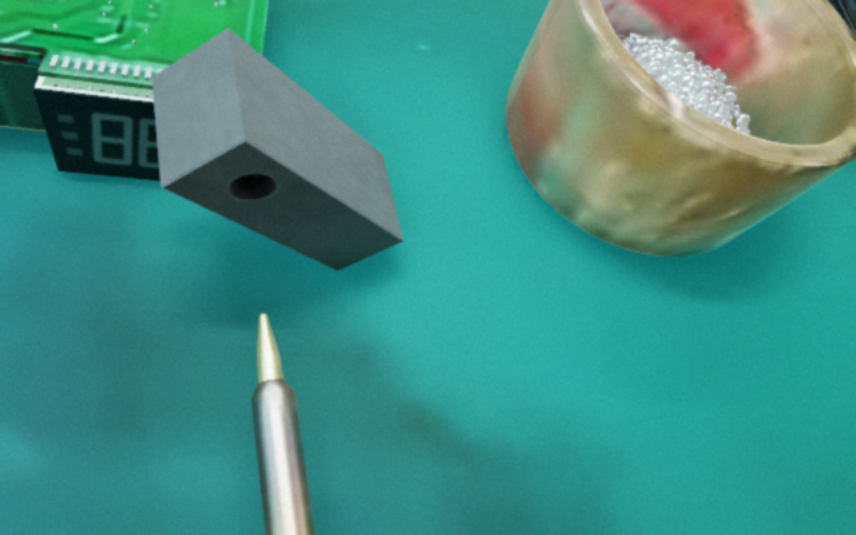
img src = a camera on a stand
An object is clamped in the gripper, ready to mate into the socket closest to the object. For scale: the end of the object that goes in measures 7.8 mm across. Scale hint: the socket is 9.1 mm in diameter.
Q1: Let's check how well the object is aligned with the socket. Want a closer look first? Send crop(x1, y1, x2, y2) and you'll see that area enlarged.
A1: crop(20, 110, 400, 490)
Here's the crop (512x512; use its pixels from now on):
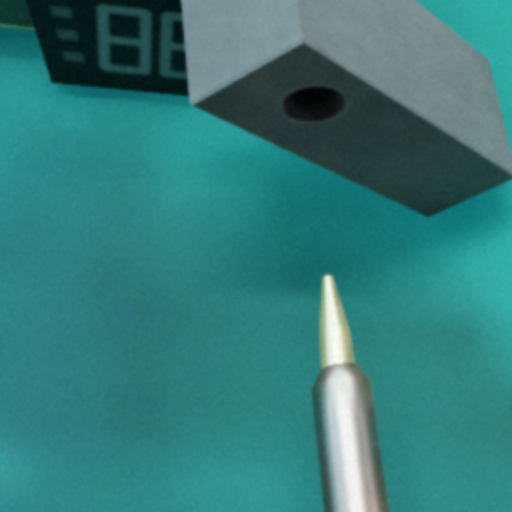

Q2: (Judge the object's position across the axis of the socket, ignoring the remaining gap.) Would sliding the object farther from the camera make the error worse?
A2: Yes

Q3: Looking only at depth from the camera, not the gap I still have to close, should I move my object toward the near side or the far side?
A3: Toward the near side.

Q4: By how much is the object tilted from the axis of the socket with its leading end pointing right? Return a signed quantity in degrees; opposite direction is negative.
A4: 0.8

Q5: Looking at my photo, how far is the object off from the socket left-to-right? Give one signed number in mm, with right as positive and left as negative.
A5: -2 mm

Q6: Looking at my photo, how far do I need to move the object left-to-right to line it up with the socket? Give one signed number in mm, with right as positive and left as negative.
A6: +2 mm

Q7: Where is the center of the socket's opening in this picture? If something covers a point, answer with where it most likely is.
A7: (314, 104)

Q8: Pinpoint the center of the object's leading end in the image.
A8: (327, 274)

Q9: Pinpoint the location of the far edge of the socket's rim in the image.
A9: (316, 120)

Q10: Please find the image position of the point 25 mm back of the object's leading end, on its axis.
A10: (349, 453)

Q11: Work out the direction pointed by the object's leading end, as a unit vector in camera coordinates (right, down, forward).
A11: [-0.22, -0.88, 0.42]

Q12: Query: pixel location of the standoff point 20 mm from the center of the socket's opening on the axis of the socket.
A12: (331, 224)

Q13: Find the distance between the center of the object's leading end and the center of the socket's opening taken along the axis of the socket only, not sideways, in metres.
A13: 0.026 m

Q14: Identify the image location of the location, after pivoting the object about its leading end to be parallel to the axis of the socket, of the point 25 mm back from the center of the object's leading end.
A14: (352, 454)

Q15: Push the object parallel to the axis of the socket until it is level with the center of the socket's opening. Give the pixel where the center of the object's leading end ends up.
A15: (304, 113)
